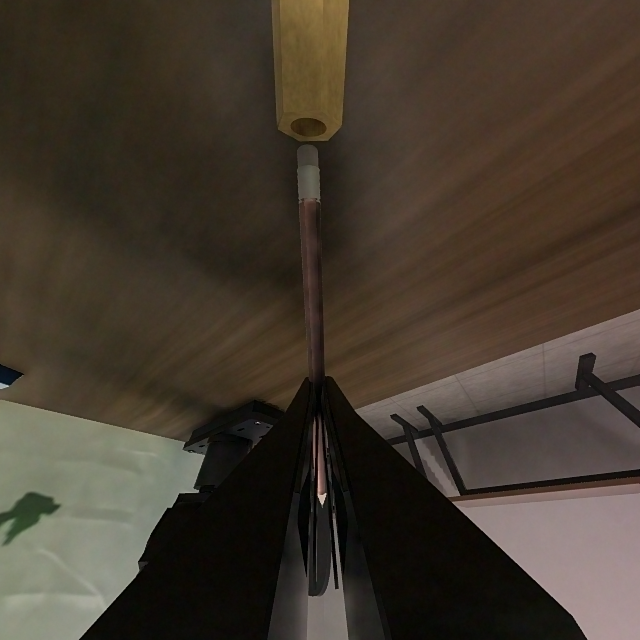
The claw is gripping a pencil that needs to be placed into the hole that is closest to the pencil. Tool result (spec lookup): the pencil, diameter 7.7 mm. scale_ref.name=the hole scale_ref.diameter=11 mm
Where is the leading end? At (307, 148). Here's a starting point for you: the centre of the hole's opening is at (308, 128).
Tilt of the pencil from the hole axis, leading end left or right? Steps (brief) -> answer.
Leading end at (307, 148)
50 mm back along its center line: (313, 298)
If it were straight, that would be at (306, 295)
The difference has a component of 6.6 px right
At about 2.37 px/mm, that's 6.6 / 2.37 = 2.8 mm
Its back end leans asin(2.8 / 50) = 3° that way, so its leading end points left
Answer: left

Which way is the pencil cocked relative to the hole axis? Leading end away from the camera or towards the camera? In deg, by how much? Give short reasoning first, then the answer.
If it were straight, the pencil would be seen about 72° from end-on
It's seen about 66° from end-on
Its back end leans 72 - 66 = 6° towards the camera, so its leading end points away from the camera
Answer: 6° away

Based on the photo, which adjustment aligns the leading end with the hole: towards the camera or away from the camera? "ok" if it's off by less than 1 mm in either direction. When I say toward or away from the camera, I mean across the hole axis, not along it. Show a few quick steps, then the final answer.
Leading end at (307, 148), hole at (308, 128)
Gap along the axis ≈ 4.0 mm
Pushed straight in, it lands at (307, 132)
Its miss has a component of 4.9 px away from the camera
Scale that way ≈ 1.62 px/mm
Offset = 4.9 / 1.62 = 3.0 mm
Answer: towards
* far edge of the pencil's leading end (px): (307, 154)
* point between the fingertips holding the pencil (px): (317, 388)
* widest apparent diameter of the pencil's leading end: 21 px
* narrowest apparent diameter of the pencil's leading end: 11 px
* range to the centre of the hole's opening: 8.3 cm
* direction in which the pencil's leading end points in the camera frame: [-0.03, -0.95, -0.31]
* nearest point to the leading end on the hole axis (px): (308, 144)
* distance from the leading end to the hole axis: 3.1 mm
